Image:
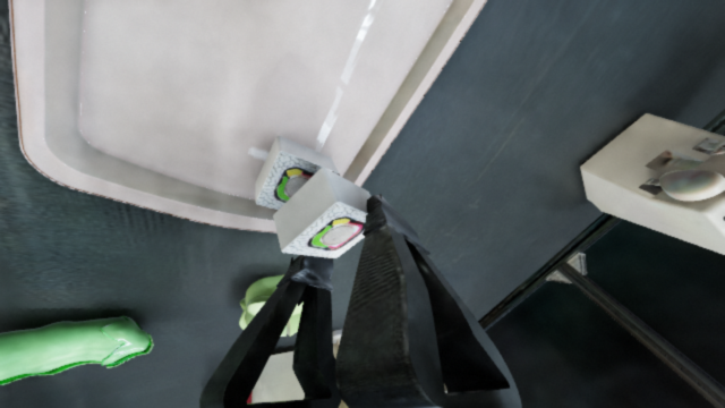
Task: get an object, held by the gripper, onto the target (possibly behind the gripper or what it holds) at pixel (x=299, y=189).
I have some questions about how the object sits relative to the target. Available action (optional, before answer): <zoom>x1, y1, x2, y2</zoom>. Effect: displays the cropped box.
<zoom>170, 80, 400, 310</zoom>
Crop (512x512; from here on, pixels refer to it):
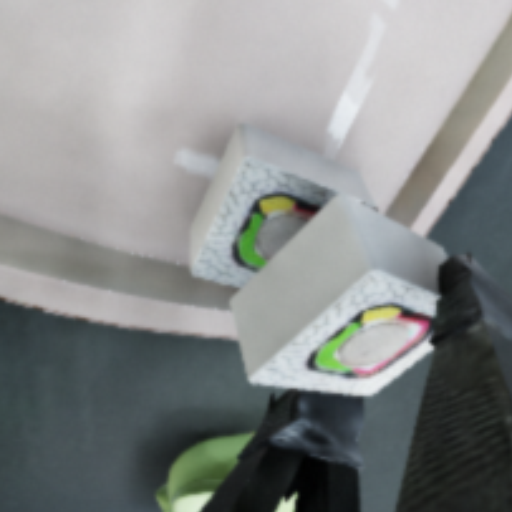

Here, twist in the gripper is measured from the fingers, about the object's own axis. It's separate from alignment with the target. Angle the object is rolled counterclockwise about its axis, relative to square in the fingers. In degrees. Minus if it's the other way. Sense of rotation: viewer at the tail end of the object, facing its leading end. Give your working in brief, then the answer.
Across its leading end, its midline runs from (292, 317) to (398, 220)
Square in the fingers, that would run from (297, 318) to (393, 218)
So it's rolled about 5° clockwise
So: -5

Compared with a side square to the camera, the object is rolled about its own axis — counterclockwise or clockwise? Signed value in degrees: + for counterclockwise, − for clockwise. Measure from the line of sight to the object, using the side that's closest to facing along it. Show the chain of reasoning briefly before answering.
Across its leading end, its midline runs from (292, 317) to (398, 220)
Square to the camera, that would run from (266, 300) to (415, 243)
So it's rolled about 33° counterclockwise
So: 33

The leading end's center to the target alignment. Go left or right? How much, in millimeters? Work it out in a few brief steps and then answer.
Leading end at (342, 271), target at (287, 242)
Gap along the axis ≈ 19.9 mm
Pushed straight on, it lands at (326, 225)
Its miss has a component of 42.3 px right
Scale that way ≈ 3.92 px/mm
Offset = 42.3 / 3.92 = 10.8 mm
So: left, 10.8 mm

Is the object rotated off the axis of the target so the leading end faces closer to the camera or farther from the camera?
closer

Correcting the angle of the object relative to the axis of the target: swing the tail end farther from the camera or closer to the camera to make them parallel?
closer

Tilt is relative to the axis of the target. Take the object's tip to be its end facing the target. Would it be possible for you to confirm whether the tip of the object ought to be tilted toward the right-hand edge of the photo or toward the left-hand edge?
It ought to be tilted toward the right-hand edge.

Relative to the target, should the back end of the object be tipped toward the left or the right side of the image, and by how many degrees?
Toward the left side, 3 degrees

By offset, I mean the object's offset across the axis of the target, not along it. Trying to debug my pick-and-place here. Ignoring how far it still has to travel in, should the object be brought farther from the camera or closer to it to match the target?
Farther

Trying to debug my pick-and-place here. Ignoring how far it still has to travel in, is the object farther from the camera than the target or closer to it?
Closer

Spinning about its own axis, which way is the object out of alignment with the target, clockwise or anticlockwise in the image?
It's out clockwise.

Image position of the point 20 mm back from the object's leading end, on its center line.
(370, 341)

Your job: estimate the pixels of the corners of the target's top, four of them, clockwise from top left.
(244, 154), (382, 209), (320, 310), (187, 277)

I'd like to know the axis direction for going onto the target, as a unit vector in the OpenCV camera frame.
[-0.33, -0.60, 0.73]

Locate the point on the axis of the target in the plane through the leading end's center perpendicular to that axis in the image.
(298, 290)
